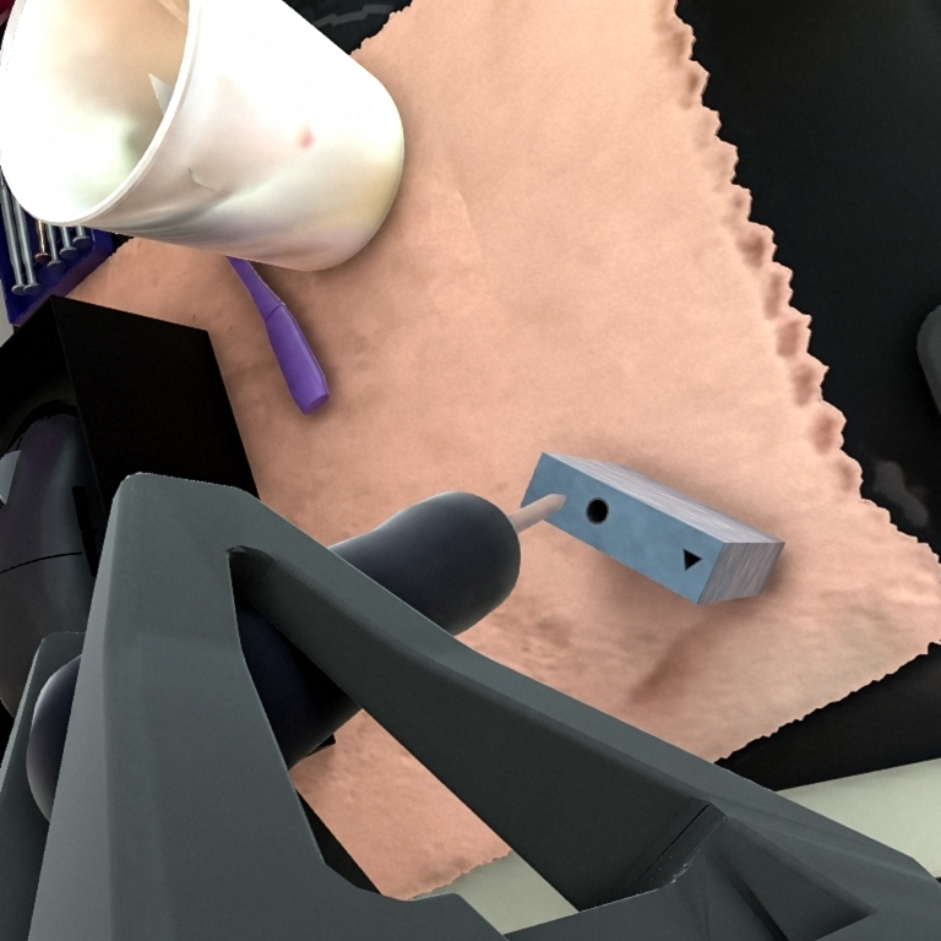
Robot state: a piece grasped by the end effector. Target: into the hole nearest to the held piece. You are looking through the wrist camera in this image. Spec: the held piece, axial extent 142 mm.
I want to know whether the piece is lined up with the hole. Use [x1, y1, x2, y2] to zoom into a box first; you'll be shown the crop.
[450, 380, 620, 550]
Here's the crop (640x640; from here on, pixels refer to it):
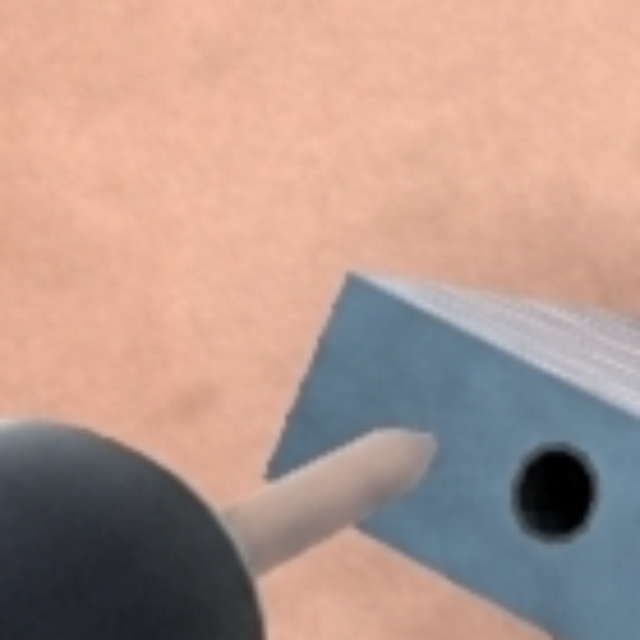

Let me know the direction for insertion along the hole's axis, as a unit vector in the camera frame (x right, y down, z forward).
[0.56, 0.06, 0.82]

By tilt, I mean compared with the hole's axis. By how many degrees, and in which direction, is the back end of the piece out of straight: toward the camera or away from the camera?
13°, toward the camera

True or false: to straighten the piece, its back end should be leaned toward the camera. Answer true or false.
false

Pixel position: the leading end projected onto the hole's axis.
(452, 487)

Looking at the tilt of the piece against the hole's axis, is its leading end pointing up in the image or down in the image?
up

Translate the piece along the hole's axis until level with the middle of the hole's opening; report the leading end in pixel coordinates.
(531, 451)

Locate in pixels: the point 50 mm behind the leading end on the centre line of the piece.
(120, 621)

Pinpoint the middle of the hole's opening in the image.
(555, 493)

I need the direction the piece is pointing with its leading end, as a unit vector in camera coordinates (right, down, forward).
[0.38, -0.14, 0.92]

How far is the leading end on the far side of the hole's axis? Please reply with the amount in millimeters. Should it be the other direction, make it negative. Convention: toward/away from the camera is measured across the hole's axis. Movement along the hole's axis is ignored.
1.8

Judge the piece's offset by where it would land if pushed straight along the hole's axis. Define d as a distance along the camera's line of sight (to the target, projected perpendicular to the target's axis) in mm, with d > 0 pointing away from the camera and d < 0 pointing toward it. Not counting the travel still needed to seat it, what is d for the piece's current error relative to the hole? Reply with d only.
1.8

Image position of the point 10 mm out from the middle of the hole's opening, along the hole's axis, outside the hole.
(479, 489)

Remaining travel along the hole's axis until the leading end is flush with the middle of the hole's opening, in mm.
13.5 mm

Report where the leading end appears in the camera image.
(427, 442)
